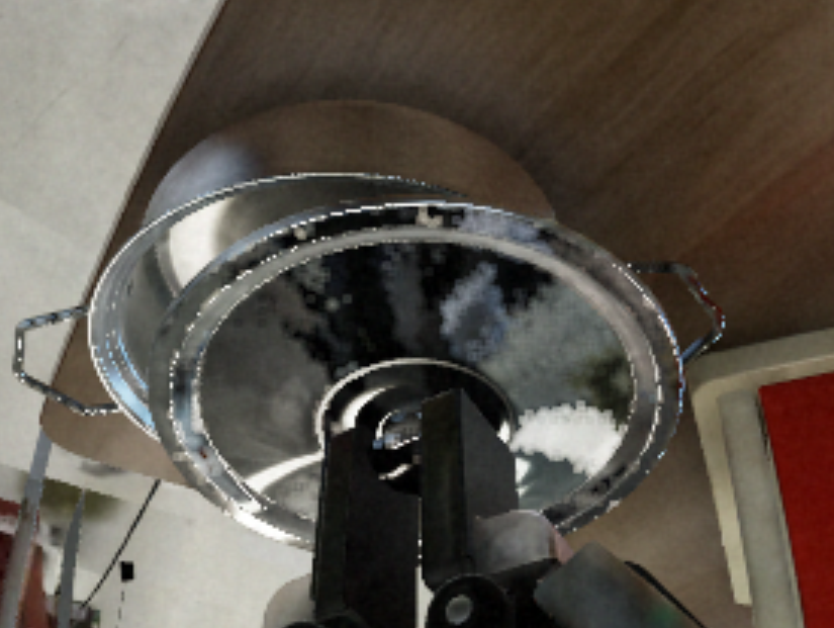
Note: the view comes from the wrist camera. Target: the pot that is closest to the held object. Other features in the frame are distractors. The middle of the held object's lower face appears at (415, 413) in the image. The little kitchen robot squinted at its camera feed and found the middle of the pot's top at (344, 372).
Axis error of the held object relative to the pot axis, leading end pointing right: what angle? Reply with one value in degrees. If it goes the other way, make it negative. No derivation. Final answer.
-0.3

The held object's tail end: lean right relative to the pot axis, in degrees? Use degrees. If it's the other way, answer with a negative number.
0.3

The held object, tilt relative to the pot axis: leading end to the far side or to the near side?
Far side

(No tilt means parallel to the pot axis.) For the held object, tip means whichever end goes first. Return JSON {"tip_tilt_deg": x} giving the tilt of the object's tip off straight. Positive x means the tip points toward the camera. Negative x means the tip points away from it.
{"tip_tilt_deg": -7.2}

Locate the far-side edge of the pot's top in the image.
(346, 498)

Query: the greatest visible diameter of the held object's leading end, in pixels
532 px

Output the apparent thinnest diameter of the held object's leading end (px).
365 px

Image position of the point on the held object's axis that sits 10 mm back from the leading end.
(415, 456)

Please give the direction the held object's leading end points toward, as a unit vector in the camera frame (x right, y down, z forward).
[0.03, -0.79, 0.61]

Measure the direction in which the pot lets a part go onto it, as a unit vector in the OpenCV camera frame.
[0.03, -0.86, 0.51]

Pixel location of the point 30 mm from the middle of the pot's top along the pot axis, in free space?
(335, 511)

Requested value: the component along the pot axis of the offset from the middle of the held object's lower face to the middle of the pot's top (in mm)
10 mm

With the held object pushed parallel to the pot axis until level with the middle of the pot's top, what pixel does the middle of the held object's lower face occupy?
(415, 370)
